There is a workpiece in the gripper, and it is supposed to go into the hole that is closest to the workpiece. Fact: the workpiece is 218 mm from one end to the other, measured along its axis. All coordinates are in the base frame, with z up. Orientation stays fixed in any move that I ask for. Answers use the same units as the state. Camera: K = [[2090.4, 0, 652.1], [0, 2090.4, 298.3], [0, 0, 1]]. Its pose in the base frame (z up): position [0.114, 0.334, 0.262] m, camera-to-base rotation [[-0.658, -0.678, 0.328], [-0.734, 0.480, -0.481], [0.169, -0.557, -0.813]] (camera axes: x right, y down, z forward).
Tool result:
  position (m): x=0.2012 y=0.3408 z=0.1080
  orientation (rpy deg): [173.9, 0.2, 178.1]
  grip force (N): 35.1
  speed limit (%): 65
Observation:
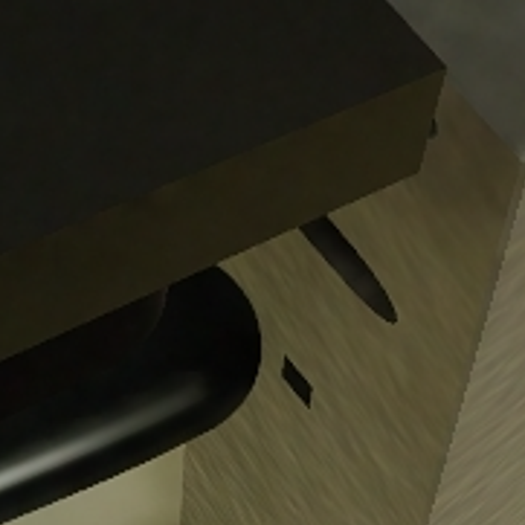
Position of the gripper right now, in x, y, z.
x=0.2012 y=0.3408 z=0.1080
